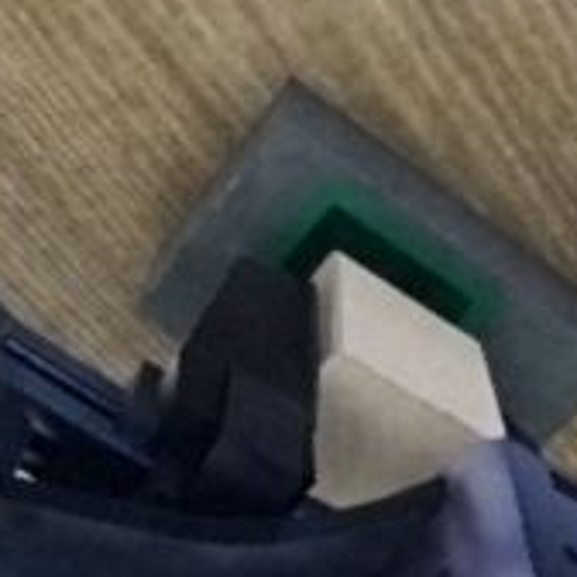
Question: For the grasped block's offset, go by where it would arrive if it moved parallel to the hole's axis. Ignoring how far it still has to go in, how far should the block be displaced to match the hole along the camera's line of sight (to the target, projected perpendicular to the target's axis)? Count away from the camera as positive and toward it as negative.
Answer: -1.6 mm
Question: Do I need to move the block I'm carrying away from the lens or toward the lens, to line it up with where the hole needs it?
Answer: I need to move it toward the lens.
